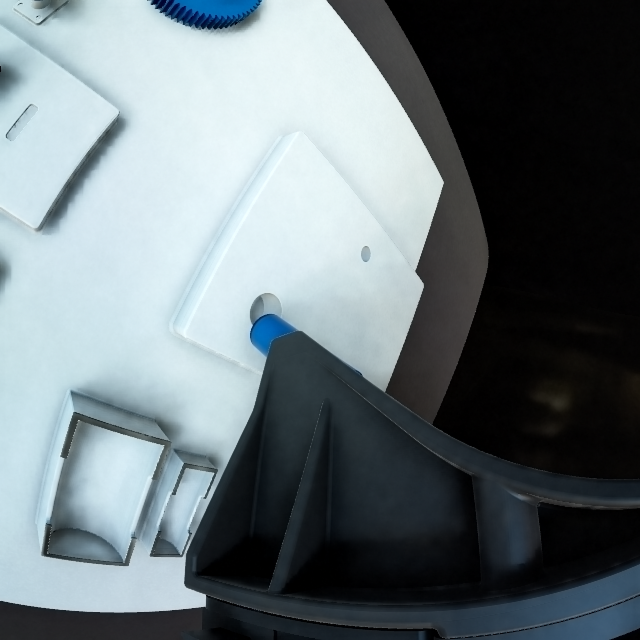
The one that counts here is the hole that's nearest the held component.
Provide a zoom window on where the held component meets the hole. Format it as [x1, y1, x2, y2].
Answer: [190, 260, 320, 390]
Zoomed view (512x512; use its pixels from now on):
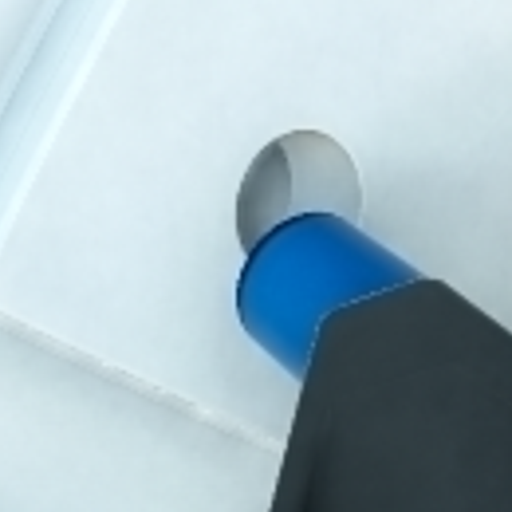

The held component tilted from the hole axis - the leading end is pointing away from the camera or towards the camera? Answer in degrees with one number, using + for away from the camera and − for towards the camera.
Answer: +3

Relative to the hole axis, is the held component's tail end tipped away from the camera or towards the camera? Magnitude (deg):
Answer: 3° towards

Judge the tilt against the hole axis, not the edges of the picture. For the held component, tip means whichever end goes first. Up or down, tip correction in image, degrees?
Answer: Down 13°

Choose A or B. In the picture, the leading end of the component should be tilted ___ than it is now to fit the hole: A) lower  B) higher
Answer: A

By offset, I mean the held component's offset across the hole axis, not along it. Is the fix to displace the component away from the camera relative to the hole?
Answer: Yes

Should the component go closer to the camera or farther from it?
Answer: Farther

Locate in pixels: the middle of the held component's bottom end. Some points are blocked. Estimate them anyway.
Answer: (302, 282)

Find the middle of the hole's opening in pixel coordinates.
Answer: (301, 207)

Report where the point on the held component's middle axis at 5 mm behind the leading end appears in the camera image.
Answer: (326, 301)

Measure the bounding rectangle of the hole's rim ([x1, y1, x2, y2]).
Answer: [238, 131, 361, 283]

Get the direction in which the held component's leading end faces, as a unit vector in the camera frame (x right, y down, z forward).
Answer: [-0.59, -0.35, 0.72]

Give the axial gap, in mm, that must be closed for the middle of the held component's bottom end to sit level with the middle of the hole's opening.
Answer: 8 mm

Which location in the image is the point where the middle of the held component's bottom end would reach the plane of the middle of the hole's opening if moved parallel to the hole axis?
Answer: (261, 269)
